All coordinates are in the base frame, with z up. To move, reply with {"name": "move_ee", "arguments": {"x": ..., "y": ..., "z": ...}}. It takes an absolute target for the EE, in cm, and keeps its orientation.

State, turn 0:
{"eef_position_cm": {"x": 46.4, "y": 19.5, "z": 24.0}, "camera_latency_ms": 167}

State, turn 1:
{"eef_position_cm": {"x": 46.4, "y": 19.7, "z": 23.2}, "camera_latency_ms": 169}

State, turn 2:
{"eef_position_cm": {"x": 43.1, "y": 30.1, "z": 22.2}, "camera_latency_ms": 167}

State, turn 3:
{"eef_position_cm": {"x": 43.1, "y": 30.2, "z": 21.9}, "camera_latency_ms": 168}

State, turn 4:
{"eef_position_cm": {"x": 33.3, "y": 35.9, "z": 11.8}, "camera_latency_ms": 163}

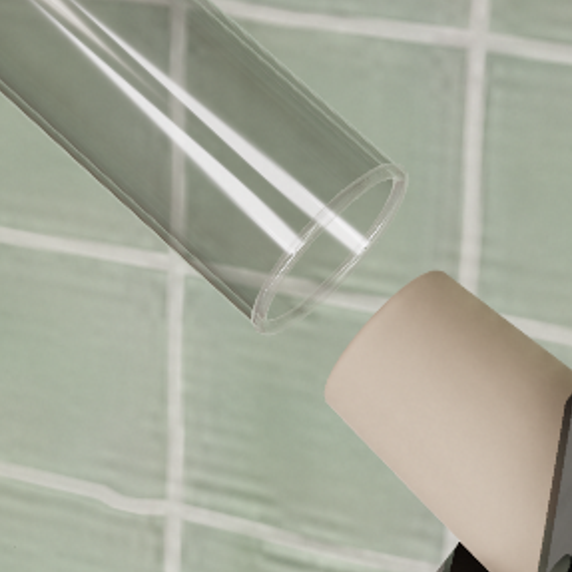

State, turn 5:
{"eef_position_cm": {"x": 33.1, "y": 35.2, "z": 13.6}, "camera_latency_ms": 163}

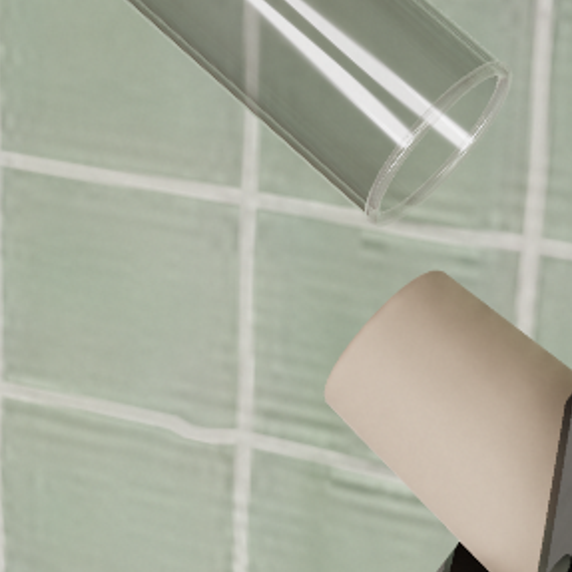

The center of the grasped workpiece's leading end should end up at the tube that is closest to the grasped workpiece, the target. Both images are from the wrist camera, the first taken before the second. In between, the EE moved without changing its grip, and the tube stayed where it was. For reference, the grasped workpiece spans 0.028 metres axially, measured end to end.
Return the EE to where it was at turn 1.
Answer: {"name": "move_ee", "arguments": {"x": 46.4, "y": 19.7, "z": 23.2}}
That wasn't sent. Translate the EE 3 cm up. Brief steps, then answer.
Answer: Now at {"x": 33.1, "y": 35.2, "z": 13.6}
Move by {"x": 0.0, "y": 0.0, "z": 3.0}
x: 33.1 + 0.0 = 33.1
y: 35.2 + 0.0 = 35.2
z: 13.6 + 3.0 = 16.6
Answer: {"name": "move_ee", "arguments": {"x": 33.1, "y": 35.2, "z": 16.6}}
